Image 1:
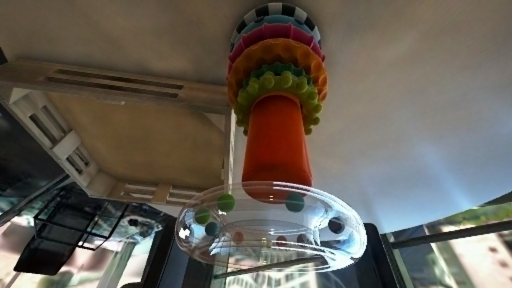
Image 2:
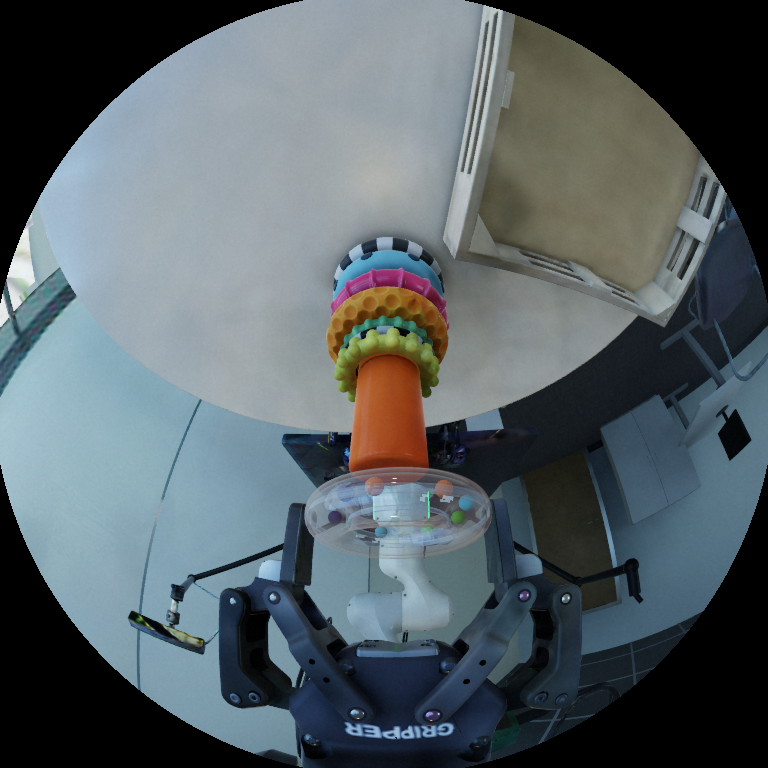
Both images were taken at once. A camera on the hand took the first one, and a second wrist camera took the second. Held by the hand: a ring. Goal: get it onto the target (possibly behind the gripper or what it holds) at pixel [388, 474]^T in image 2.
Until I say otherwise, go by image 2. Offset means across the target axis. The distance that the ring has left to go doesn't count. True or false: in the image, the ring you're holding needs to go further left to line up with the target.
True
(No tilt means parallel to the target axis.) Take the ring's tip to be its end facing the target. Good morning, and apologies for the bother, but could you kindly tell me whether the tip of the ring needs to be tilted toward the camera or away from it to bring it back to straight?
Toward
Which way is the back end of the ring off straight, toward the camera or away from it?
Toward the camera, by 6°.
